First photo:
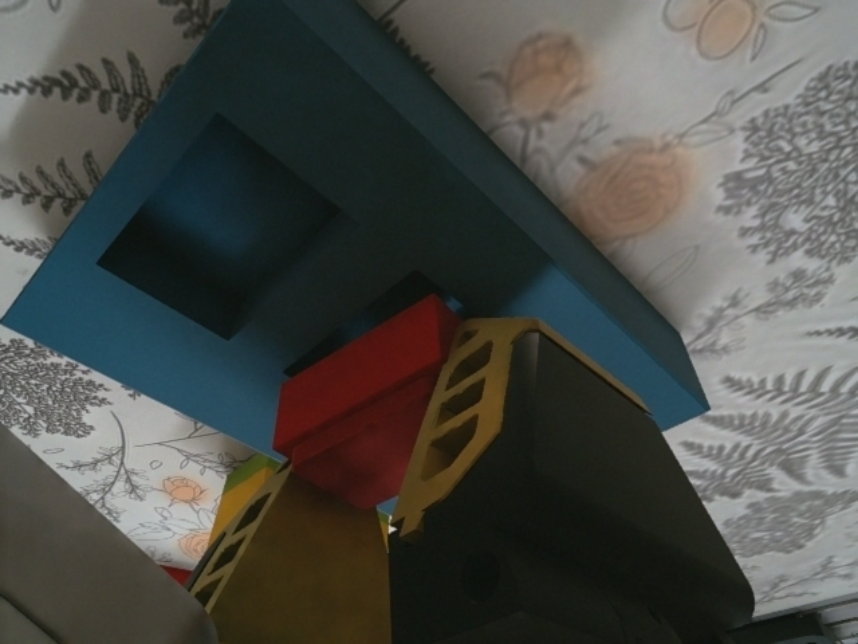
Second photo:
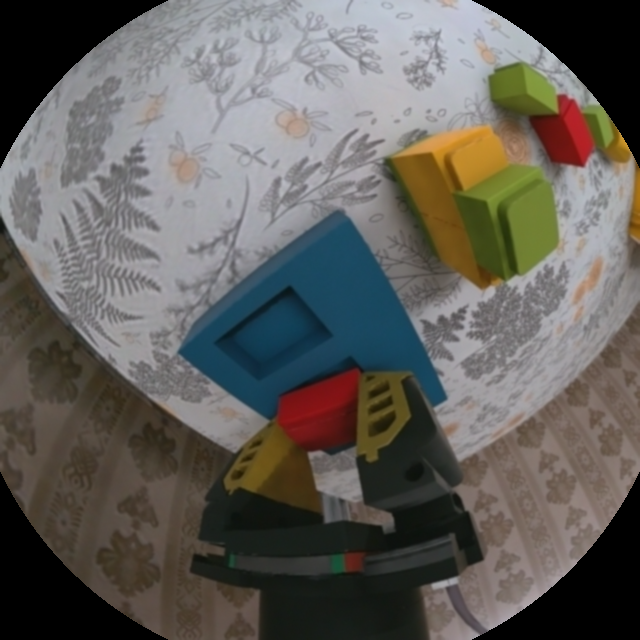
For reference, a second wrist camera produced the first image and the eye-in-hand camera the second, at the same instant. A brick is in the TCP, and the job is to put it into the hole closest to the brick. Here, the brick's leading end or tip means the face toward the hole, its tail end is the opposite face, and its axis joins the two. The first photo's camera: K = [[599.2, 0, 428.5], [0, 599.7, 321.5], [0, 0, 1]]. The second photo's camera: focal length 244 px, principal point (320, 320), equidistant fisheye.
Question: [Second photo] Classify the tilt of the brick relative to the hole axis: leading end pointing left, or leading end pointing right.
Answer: right
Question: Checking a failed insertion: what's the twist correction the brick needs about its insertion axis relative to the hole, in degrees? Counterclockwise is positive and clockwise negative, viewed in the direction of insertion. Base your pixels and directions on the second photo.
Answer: 8°
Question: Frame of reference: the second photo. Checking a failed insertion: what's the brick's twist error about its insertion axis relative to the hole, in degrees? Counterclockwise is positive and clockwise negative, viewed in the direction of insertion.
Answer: -8°
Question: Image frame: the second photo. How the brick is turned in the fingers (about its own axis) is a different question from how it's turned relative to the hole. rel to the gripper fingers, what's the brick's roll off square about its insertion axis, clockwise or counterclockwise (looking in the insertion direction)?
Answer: clockwise
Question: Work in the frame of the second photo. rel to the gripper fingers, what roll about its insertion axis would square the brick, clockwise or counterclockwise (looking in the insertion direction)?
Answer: counterclockwise
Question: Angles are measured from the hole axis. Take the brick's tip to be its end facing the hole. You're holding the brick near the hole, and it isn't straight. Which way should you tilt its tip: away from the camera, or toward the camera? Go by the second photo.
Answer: toward
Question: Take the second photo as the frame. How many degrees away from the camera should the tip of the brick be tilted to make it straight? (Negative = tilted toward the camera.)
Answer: -2°
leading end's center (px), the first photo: (394, 374)
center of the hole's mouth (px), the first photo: (394, 359)
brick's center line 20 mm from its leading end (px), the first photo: (396, 442)
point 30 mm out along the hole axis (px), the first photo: (387, 459)
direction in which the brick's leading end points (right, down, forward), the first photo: [-0.07, -0.70, 0.71]
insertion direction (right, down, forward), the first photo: [0.01, -0.70, 0.72]
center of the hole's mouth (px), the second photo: (329, 392)
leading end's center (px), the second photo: (329, 399)
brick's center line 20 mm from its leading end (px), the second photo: (331, 428)
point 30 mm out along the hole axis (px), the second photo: (336, 435)
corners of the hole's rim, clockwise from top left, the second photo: (278, 395), (350, 355), (378, 387), (312, 420)
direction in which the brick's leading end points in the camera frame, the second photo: [-0.02, -0.52, 0.85]
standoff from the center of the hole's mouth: 5.4 mm
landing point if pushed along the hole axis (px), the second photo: (328, 392)
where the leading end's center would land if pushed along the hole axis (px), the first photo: (395, 358)
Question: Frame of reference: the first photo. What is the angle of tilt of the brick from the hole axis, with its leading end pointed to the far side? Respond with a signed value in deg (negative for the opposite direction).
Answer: 0
